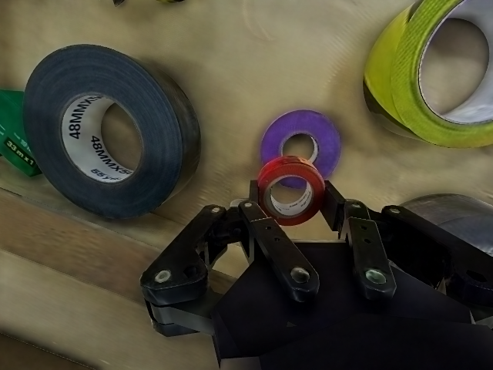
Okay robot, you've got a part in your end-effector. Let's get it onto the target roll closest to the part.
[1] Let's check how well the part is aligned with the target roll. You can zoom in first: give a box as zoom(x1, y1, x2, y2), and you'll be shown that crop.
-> zoom(170, 80, 370, 280)
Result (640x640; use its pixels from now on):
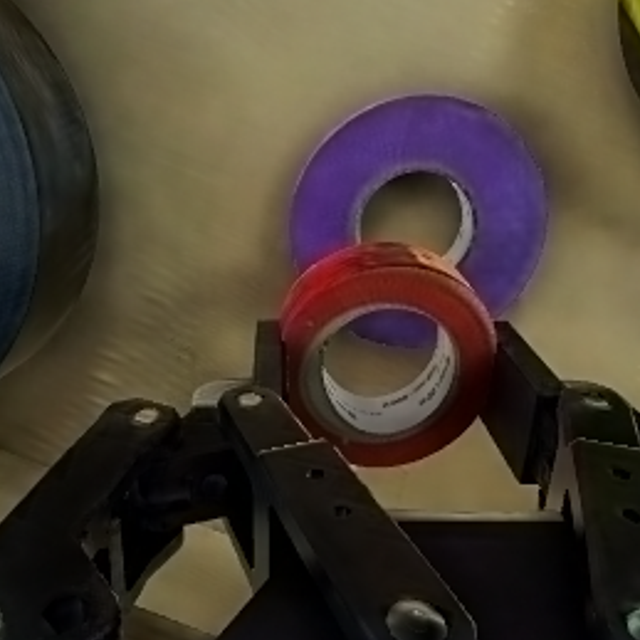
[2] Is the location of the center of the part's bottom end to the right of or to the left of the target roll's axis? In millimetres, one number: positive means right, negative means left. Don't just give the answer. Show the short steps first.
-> Leading end at [375, 341], target roll at [416, 229]
Gap along the axis ≈ 38.7 mm
Pushed straight on, it lands at [369, 299]
Its miss has a component of 42.3 px left
Scale that way ≈ 3.44 px/mm
Offset = 42.3 / 3.44 = 12.3 mm
Final answer: -12.3
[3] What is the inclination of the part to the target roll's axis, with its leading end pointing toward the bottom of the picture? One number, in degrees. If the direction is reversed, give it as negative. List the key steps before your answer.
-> Leading end at [375, 341]
10 mm back along its center line: [382, 360]
If it were straight, that would be at [377, 355]
The difference has a component of 4.8 px toward the bottom of the picture
At about 3.98 px/mm, that's 4.8 / 3.98 = 1.2 mm
Its rear end leans asin(1.2 / 10) = 7° that way, so its leading end points toward the top of the picture
Final answer: -7
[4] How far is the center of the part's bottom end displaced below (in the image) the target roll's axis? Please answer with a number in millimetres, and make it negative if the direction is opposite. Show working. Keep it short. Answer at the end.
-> Leading end at [375, 341], target roll at [416, 229]
Gap along the axis ≈ 38.7 mm
Pushed straight on, it lands at [369, 299]
Its miss has a component of 71.6 px toward the bottom of the picture
Scale that way ≈ 3.32 px/mm
Offset = 71.6 / 3.32 = 21.6 mm
Final answer: +21.6
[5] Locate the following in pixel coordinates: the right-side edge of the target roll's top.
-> [550, 232]
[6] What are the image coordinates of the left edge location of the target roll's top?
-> [289, 226]
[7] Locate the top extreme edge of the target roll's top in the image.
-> [427, 94]
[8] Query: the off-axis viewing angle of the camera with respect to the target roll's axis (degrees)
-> 12
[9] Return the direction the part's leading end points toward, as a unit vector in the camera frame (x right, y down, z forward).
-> [0.02, -0.43, 0.90]
